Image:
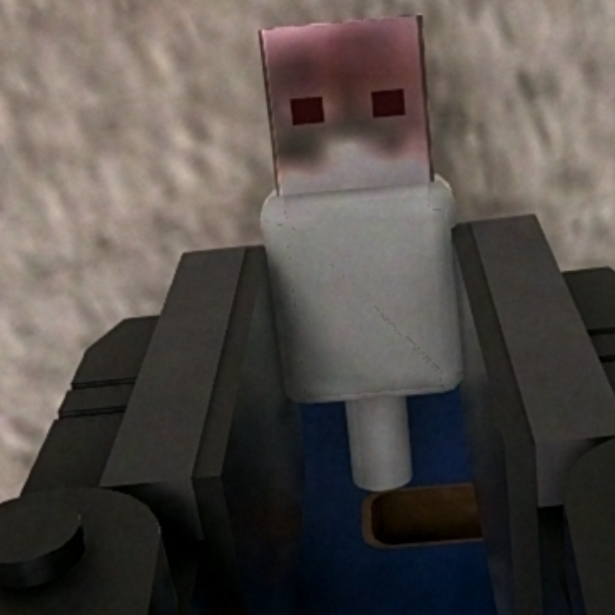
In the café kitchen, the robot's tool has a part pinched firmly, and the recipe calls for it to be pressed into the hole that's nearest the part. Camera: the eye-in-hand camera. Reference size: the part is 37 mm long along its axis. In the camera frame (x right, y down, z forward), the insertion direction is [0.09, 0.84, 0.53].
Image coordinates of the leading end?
(383, 480)
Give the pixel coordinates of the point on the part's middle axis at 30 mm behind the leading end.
(349, 115)
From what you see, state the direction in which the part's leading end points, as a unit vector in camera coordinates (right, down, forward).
[0.09, 0.94, 0.33]
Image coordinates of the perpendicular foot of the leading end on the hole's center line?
(457, 460)
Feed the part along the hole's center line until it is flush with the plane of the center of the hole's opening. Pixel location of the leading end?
(388, 532)
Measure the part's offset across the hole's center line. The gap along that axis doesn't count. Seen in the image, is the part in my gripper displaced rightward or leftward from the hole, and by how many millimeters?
Leftward, 6.4 mm
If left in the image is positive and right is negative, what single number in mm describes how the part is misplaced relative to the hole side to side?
+6.4 mm
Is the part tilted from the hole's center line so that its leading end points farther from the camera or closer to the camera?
closer
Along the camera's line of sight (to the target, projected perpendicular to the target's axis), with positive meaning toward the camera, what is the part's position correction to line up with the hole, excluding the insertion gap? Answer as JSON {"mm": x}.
{"mm": -2.1}
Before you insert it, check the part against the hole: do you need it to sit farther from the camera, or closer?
Farther
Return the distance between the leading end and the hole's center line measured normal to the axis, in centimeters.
0.67 cm
